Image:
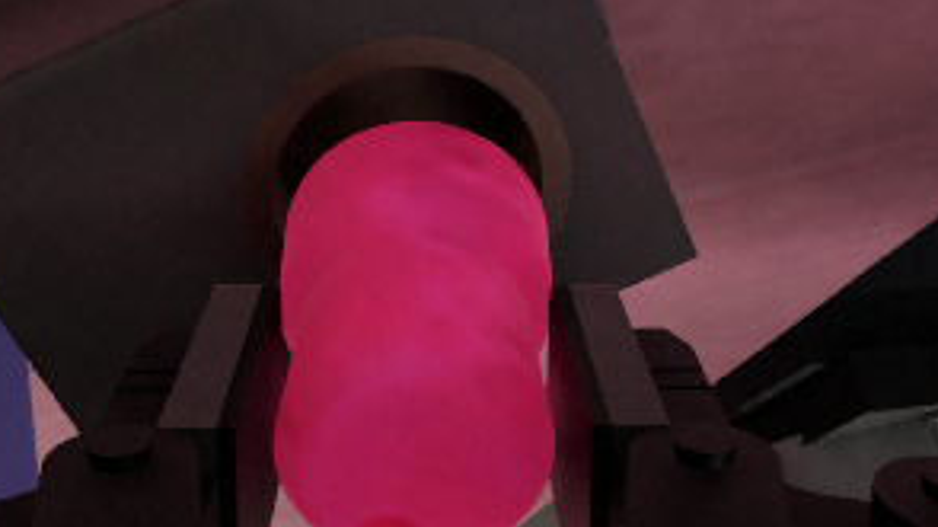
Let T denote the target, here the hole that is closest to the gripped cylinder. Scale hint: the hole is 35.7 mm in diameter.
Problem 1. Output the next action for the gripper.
Swing the gripped cylinder's tail end 6 degrees right, pivoting on its leading end. Move the gripped cylinder 1.8 mm closer to the camera. Then guide it straight in.

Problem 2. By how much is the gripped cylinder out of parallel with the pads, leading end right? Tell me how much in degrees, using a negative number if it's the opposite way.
0
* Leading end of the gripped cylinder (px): (416, 231)
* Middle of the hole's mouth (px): (409, 189)
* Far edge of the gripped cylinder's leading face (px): (439, 336)
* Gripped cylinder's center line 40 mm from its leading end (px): (414, 426)
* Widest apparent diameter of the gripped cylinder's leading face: 255 px
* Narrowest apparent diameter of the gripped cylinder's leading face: 221 px
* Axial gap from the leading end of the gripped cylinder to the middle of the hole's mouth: 7.8 mm
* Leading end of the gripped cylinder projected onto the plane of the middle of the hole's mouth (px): (410, 201)
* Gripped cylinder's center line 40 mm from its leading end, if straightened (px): (459, 425)
